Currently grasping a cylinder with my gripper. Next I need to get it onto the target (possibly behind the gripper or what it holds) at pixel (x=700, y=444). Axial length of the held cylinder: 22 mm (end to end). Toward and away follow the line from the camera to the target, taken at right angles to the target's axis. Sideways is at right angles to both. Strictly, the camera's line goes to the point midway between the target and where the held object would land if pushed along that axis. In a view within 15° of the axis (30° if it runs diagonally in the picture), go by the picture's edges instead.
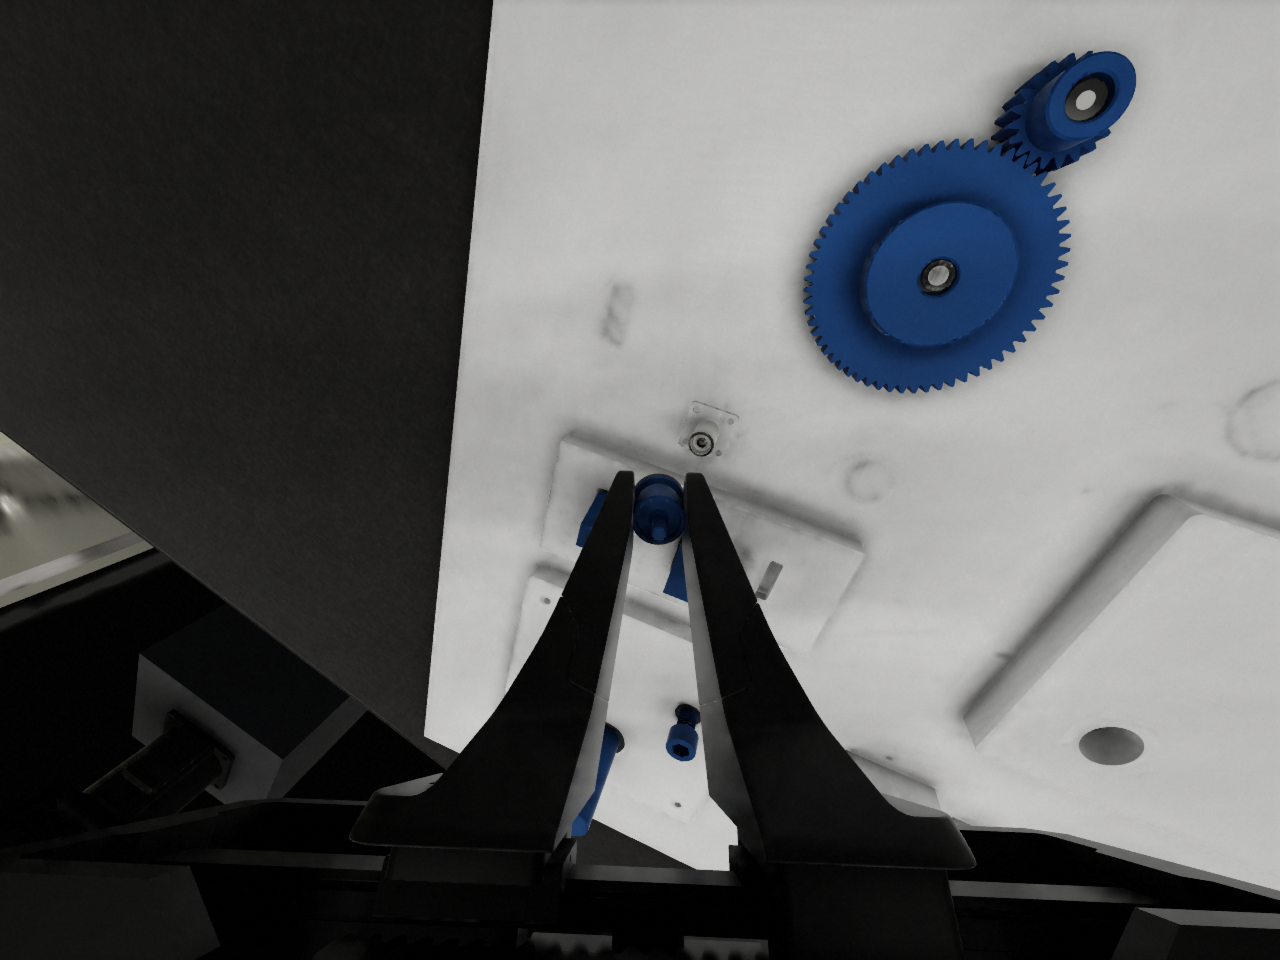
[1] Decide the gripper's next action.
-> Swing the cylinder's rear end 12 deg to the left and 8 deg away from the viewer, pivoting on its leading end. Shift the cylinder 3.5 mm to the right and 7.6 mm toward the viewer. Then slide it straight on.
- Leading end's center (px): (658,497)
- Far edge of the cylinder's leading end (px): (647,519)
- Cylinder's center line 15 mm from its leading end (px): (658,521)
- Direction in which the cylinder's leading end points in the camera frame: [0.03, -0.35, 0.94]
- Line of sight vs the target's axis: 20 deg
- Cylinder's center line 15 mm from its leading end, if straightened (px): (643,522)
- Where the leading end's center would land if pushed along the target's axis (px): (681,458)
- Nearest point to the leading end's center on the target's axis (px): (681,481)
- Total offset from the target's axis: 8.3 mm
